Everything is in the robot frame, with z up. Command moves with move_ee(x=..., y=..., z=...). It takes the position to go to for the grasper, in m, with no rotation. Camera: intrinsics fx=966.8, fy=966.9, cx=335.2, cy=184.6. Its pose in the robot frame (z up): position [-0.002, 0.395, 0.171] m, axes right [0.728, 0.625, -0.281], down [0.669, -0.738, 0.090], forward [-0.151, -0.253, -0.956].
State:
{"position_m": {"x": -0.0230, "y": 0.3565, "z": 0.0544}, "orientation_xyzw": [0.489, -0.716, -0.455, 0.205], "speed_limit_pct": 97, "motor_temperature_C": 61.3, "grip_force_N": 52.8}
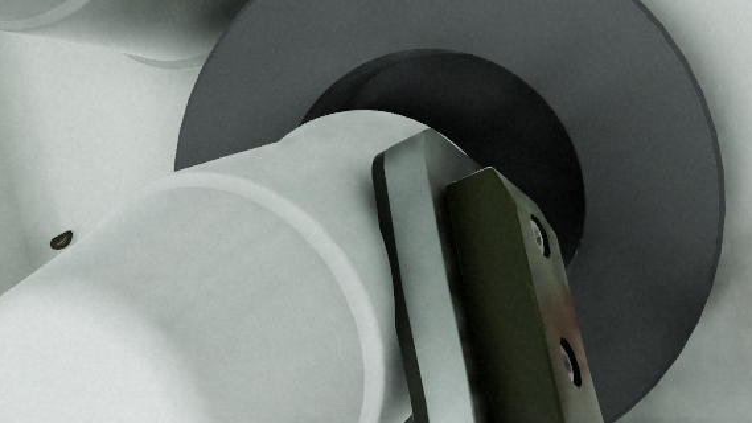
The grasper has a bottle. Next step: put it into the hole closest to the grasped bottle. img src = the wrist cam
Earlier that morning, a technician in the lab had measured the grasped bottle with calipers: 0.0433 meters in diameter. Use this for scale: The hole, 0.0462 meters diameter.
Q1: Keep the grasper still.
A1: move_ee(x=-0.0230, y=0.3565, z=0.0544)

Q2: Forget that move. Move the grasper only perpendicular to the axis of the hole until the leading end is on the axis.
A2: move_ee(x=-0.0224, y=0.3668, z=0.0544)
